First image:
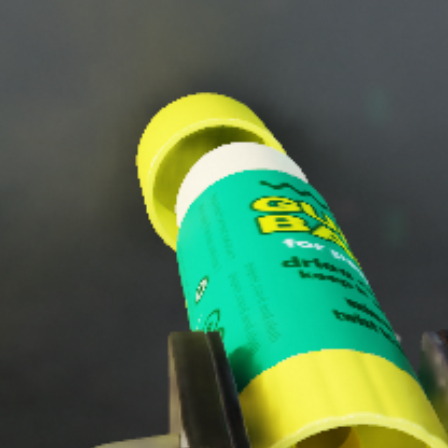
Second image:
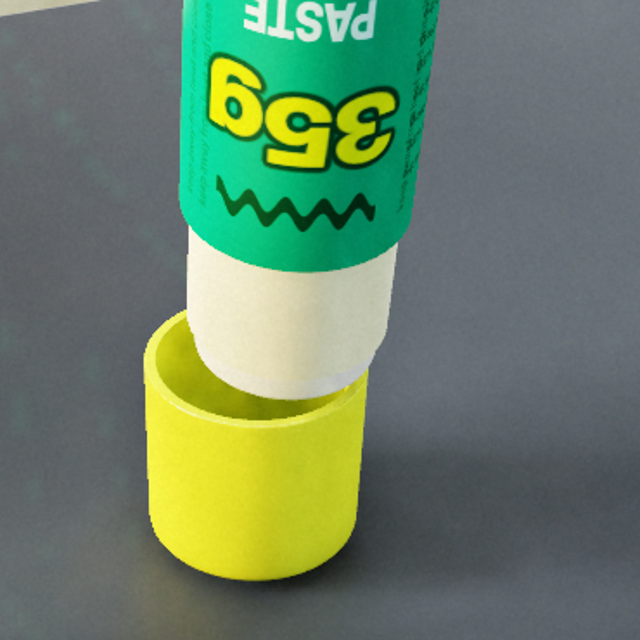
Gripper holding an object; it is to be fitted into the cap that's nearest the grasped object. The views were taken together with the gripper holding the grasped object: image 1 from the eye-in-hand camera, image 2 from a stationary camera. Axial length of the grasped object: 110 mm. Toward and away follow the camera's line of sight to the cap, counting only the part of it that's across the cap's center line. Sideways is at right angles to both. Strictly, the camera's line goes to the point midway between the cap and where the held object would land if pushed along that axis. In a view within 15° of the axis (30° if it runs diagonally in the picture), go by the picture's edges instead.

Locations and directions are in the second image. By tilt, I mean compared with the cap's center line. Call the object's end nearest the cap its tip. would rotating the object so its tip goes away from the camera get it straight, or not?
no

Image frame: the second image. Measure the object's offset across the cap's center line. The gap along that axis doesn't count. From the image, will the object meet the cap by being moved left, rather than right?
Yes

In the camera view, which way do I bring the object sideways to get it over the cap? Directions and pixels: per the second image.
To the left

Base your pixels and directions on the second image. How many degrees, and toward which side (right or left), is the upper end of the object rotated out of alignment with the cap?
1.8° to the right

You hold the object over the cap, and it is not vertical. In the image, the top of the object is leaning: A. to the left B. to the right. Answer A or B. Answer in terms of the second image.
B

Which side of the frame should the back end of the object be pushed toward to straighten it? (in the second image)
Left

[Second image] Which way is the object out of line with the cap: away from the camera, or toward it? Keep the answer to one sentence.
It is out of line away from the camera.

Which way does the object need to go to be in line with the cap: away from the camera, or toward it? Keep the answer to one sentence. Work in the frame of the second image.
It needs to go toward the camera.
